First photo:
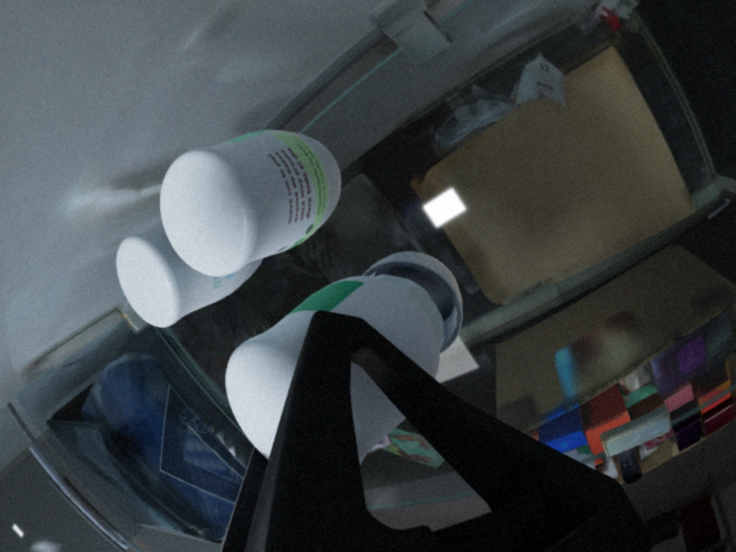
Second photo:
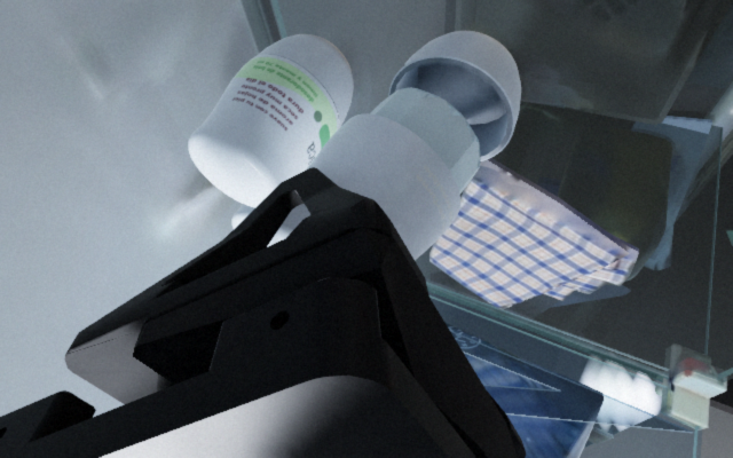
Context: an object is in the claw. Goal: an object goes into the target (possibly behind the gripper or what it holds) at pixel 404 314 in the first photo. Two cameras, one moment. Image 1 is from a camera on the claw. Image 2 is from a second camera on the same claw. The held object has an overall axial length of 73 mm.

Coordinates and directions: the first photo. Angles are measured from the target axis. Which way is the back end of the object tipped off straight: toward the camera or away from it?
The back end is tipped toward the camera.
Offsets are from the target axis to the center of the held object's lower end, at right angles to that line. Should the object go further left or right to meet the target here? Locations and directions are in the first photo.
right
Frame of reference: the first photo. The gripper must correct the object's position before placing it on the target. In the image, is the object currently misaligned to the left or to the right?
To the left
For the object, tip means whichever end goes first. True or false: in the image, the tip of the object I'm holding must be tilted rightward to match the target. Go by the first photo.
False
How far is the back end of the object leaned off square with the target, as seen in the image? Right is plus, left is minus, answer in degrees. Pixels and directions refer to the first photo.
-12°
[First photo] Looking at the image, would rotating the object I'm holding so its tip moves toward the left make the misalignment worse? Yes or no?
No
